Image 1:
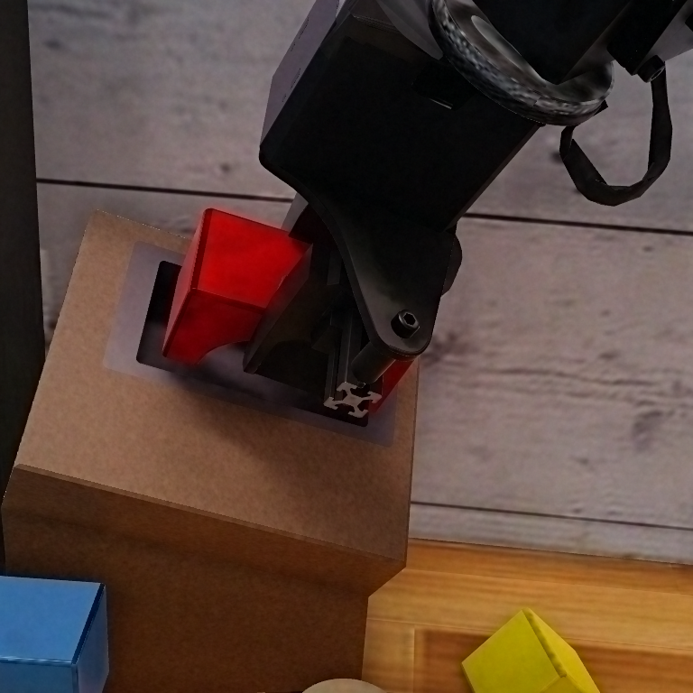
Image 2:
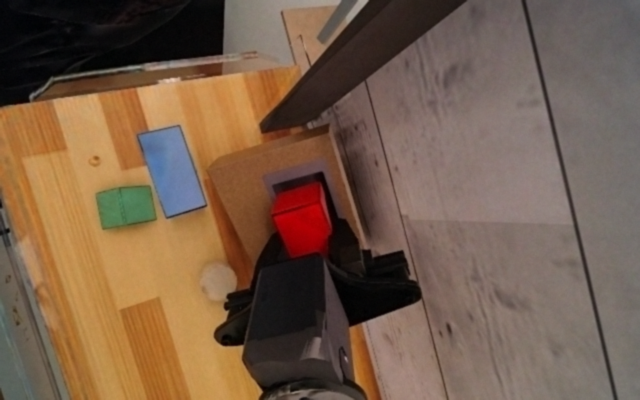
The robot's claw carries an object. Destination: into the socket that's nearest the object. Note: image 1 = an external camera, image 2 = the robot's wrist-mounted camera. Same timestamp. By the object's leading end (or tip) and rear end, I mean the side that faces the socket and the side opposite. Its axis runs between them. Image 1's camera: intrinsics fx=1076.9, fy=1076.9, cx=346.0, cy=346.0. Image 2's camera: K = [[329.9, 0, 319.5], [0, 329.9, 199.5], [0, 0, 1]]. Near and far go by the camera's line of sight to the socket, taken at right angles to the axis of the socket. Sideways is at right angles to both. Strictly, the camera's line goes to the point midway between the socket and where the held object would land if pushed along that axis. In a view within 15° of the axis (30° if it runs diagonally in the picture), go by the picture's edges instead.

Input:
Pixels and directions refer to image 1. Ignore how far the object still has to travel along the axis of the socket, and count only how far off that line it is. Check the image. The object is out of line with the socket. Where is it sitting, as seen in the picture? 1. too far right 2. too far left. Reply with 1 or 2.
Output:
1
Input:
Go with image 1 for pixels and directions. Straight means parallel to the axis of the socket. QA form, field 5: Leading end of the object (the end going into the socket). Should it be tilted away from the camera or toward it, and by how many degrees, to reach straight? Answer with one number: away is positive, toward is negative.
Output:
3°
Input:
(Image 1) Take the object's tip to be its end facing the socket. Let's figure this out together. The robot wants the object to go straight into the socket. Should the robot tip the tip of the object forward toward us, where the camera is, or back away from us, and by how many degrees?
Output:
Back away from us, 3 degrees.
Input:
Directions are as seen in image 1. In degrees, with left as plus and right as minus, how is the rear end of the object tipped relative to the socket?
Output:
+2°
